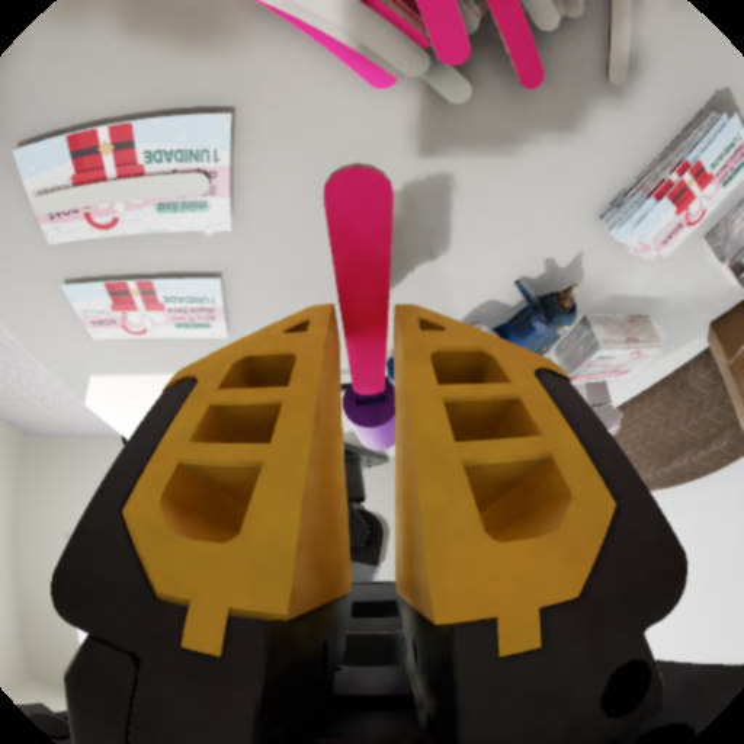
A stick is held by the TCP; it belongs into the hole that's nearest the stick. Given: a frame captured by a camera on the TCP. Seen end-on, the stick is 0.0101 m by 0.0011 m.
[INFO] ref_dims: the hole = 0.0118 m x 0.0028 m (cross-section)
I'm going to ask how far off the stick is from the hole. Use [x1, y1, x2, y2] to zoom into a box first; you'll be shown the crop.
[290, 310, 440, 460]
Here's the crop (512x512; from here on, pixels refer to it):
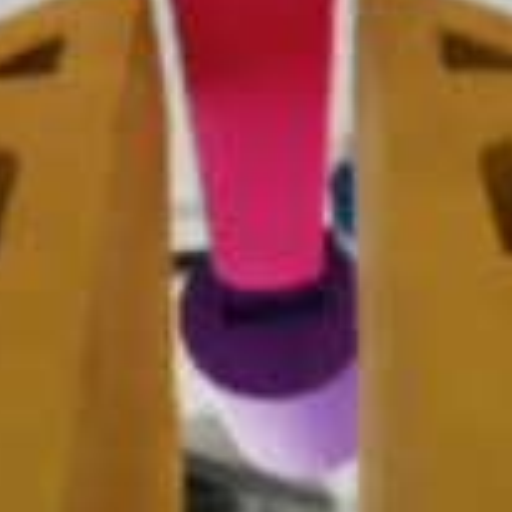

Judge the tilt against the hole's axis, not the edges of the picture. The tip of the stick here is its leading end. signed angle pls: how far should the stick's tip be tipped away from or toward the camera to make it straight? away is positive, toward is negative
-2°

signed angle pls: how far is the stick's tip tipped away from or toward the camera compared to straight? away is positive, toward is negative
+2°

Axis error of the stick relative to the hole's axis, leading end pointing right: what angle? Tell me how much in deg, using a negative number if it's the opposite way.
-5

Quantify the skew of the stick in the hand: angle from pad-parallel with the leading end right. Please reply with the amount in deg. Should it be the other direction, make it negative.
0

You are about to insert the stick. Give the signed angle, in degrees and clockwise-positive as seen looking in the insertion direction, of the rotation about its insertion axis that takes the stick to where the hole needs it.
-6°

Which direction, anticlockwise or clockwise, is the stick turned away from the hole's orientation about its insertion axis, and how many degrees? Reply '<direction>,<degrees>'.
clockwise,6

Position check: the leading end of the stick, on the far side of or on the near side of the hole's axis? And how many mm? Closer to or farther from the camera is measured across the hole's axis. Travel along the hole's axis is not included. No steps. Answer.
near side, 1.9 mm

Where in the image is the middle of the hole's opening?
[272, 308]

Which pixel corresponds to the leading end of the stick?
[269, 284]

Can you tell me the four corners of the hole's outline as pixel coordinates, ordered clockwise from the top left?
[216, 305], [324, 287], [328, 310], [220, 329]

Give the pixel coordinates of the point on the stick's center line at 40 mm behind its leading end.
[256, 63]

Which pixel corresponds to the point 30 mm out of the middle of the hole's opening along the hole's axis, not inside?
[232, 180]

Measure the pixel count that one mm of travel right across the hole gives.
9.3

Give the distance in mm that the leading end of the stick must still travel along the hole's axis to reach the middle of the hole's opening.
10.9 mm

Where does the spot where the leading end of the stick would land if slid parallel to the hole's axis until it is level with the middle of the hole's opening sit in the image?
[280, 322]

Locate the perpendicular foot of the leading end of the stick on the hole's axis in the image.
[260, 269]

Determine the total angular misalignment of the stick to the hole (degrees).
5°
